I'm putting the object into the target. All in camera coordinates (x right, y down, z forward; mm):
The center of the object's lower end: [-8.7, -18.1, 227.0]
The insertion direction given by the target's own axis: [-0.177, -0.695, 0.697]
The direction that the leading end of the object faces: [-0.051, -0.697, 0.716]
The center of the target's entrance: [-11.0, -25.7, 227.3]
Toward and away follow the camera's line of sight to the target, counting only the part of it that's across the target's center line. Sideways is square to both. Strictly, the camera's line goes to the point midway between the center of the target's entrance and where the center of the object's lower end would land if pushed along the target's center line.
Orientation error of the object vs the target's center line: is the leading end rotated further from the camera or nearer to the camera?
Further
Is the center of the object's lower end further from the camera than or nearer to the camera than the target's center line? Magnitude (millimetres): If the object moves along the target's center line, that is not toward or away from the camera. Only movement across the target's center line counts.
5.3 mm further
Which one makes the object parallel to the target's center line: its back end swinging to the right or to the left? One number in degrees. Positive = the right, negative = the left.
7.1
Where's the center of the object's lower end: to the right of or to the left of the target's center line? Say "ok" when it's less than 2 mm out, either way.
ok
